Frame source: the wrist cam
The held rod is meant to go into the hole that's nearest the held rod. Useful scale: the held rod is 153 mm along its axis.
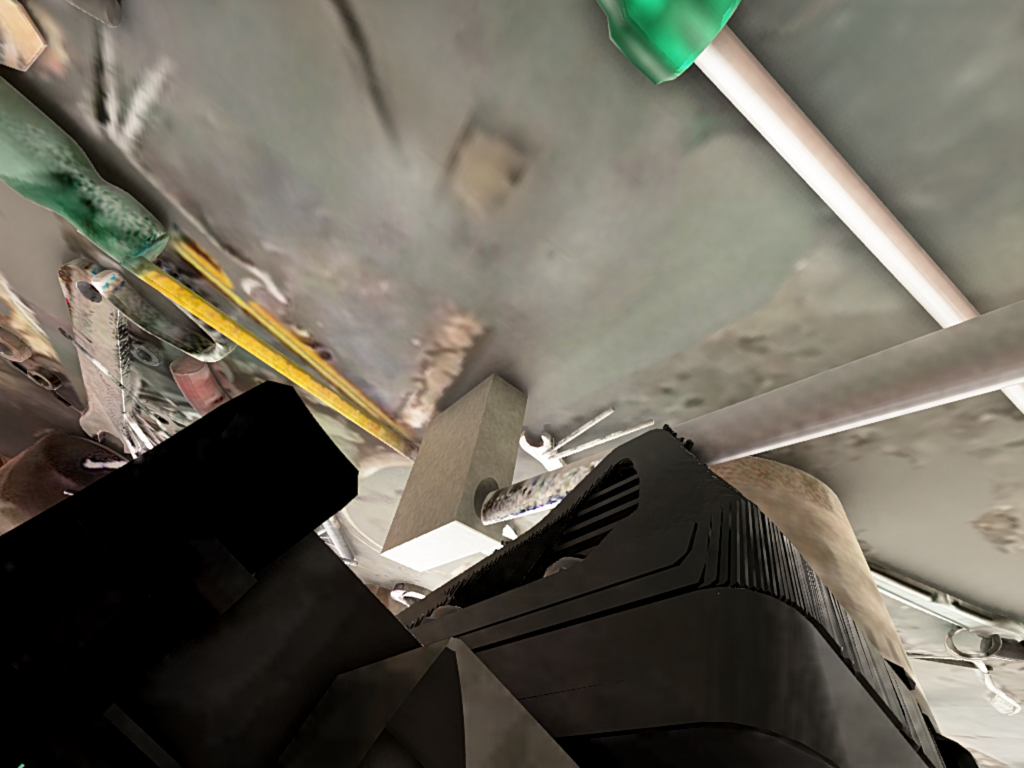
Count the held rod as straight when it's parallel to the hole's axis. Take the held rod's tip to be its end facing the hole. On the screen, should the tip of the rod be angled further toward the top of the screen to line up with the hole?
No
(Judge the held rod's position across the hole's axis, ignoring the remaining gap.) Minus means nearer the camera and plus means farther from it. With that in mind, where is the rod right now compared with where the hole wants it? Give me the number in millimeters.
-2.5 mm
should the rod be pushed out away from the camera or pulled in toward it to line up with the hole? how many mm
pushed out away from the camera, 2.5 mm
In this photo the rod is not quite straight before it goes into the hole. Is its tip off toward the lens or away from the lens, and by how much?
Away from the lens, 6°
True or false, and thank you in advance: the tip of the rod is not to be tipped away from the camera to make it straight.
True
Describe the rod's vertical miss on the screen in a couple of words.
Too far down
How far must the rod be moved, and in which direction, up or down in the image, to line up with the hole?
3.7 mm up
